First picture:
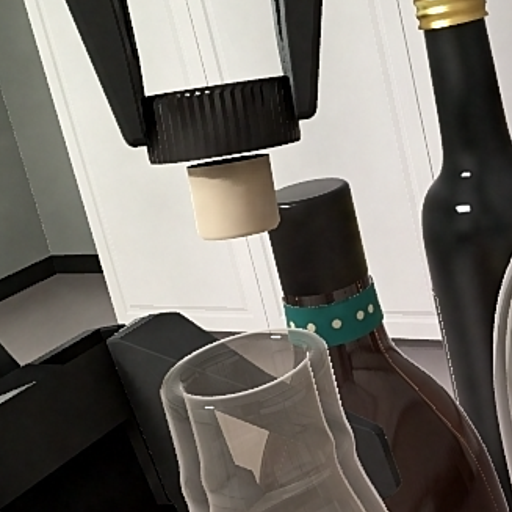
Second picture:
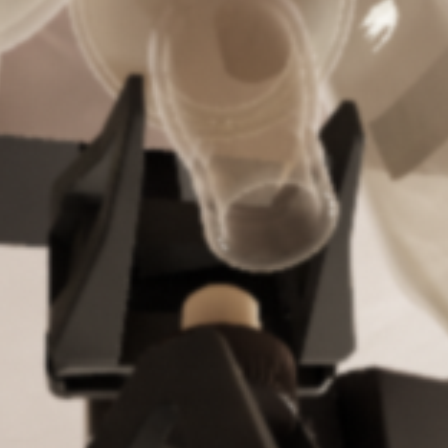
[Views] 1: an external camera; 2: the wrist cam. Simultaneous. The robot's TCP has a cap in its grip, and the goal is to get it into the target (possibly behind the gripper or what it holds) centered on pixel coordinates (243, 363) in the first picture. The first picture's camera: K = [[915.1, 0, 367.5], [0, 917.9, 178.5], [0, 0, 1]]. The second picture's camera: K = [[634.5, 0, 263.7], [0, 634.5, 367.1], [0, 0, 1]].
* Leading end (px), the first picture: x=240, y=231
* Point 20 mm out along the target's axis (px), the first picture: x=215, y=257
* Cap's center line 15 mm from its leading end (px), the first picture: x=226, y=152
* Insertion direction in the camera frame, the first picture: [0.21, 0.95, 0.22]
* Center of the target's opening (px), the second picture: x=272, y=225
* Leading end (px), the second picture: x=220, y=308
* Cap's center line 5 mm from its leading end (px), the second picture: x=220, y=327
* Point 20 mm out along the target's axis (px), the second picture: x=290, y=292
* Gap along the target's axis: 19.9 mm
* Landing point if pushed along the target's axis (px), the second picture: x=208, y=239
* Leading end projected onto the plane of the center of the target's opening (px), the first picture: x=264, y=329
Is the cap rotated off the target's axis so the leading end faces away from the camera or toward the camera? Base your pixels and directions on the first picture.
Toward
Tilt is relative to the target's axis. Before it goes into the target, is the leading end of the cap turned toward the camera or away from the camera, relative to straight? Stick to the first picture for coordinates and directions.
toward
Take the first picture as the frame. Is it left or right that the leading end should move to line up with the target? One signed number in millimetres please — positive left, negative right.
5.3
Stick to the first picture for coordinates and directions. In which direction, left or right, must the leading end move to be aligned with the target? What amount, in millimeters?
Left, 5.3 mm
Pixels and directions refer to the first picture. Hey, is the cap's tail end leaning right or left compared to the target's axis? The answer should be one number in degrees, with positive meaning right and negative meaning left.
5
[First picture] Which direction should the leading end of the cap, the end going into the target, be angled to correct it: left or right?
right
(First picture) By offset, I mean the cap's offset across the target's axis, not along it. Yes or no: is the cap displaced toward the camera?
No
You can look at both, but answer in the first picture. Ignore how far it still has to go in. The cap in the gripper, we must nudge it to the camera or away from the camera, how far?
To the camera, 13.6 mm.
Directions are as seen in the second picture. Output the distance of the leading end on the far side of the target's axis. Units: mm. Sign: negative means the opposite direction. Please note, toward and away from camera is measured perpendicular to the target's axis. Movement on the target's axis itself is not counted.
0.2
